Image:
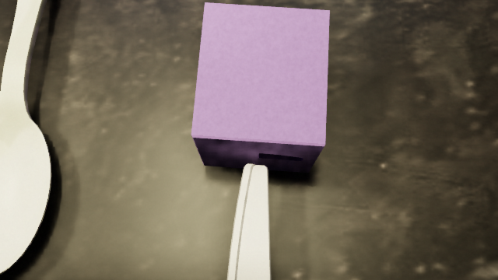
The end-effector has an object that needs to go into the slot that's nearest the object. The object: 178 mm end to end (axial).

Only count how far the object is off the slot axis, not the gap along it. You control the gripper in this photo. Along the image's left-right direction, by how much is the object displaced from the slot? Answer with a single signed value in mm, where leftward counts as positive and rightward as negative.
+7 mm
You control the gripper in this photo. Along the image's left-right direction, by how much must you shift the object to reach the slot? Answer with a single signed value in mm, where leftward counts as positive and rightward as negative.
-7 mm
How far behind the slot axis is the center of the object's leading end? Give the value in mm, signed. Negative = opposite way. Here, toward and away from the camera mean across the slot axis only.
+1
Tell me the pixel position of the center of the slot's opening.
(280, 157)
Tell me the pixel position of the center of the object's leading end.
(256, 165)
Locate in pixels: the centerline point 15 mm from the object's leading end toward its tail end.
(252, 216)
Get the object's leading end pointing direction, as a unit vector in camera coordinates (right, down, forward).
[0.07, -0.96, 0.26]
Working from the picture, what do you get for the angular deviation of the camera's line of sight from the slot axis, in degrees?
77.0
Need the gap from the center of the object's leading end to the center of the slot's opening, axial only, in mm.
3
